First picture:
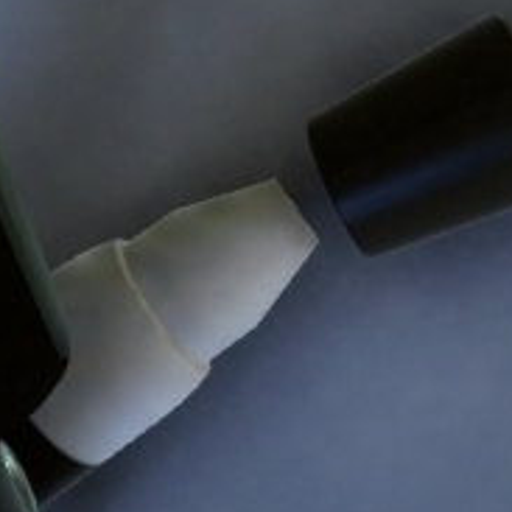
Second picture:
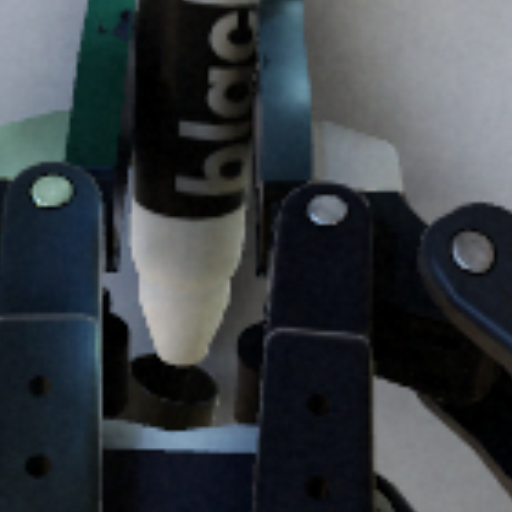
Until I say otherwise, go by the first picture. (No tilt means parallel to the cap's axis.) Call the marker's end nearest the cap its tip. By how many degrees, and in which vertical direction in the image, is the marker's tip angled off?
11° up
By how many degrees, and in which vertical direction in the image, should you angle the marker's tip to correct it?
11° down
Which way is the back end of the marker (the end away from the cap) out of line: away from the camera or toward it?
Toward it
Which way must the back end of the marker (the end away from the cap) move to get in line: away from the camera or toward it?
Away from the camera
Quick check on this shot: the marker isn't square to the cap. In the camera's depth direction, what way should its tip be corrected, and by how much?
Toward the camera, 12°
